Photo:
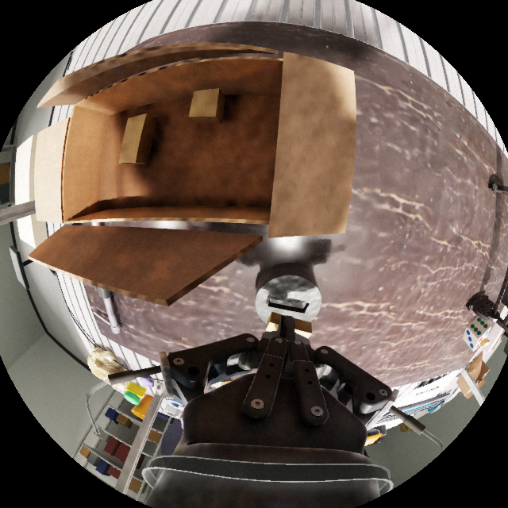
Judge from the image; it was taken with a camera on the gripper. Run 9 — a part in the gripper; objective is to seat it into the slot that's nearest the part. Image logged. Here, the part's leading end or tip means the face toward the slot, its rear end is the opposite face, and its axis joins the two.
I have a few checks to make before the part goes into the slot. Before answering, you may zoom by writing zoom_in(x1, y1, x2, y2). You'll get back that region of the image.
zoom_in(230, 260, 330, 360)
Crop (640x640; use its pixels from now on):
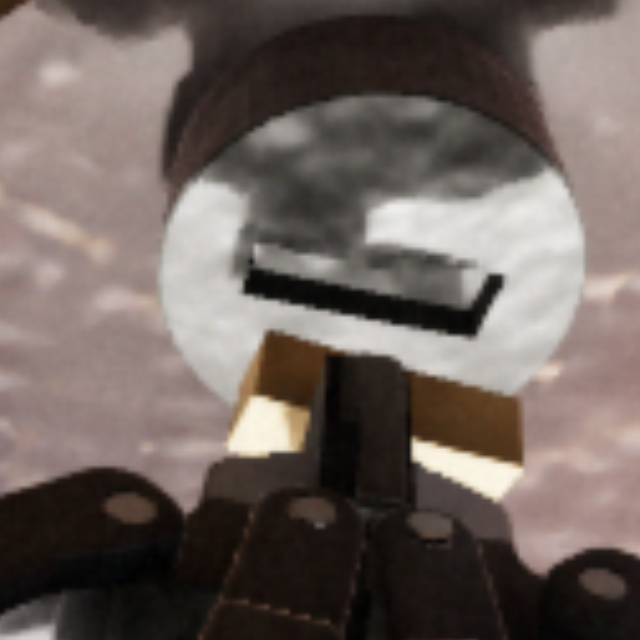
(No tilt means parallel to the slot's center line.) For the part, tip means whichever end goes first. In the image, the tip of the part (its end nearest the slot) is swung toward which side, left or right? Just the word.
right
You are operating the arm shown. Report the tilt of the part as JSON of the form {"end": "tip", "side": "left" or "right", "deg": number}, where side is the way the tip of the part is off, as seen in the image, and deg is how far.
{"end": "tip", "side": "right", "deg": 6}
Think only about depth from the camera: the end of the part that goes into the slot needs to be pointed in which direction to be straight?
Away from the camera
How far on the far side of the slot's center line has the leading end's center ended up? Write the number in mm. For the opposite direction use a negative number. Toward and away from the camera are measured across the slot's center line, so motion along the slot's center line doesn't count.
4
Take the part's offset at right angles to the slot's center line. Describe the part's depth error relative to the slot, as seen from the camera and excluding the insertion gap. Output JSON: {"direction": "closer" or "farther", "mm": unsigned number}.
{"direction": "farther", "mm": 4}
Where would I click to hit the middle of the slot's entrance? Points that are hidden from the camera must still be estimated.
[373, 286]
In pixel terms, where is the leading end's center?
[381, 391]
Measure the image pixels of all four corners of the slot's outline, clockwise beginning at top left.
[258, 226], [507, 276], [480, 340], [239, 293]
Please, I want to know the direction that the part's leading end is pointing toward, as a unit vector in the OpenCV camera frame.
[0.21, -0.41, 0.89]
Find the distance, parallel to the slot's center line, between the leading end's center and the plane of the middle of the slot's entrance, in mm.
23 mm
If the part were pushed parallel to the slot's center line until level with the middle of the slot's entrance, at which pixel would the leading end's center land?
[374, 304]
